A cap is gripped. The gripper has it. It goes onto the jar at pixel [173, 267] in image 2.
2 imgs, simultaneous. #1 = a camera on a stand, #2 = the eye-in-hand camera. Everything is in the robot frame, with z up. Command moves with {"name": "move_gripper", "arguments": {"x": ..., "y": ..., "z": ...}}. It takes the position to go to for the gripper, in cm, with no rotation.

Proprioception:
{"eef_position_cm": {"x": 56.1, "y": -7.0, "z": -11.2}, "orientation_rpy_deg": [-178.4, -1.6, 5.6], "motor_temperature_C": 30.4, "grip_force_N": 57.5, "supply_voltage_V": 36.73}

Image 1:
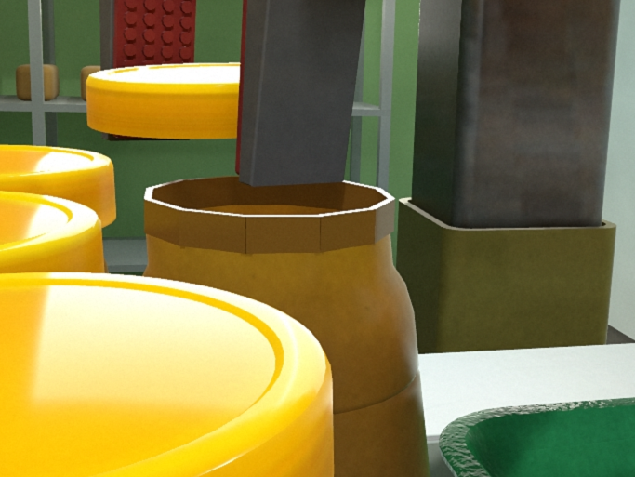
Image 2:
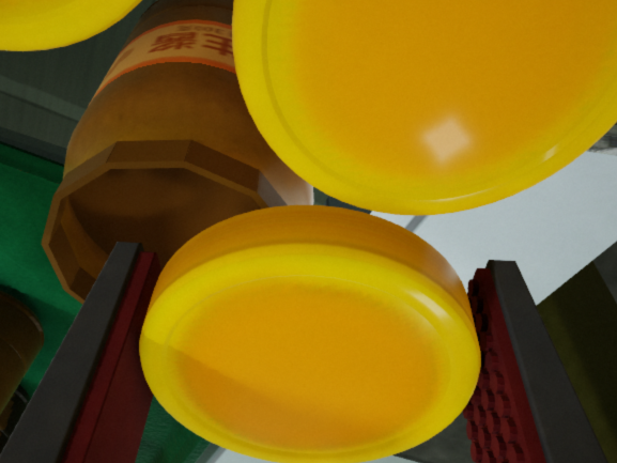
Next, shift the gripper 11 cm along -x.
{"name": "move_gripper", "arguments": {"x": 45.1, "y": -7.0, "z": -11.2}}
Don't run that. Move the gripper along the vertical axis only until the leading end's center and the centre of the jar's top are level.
{"name": "move_gripper", "arguments": {"x": 56.1, "y": -7.0, "z": -12.5}}
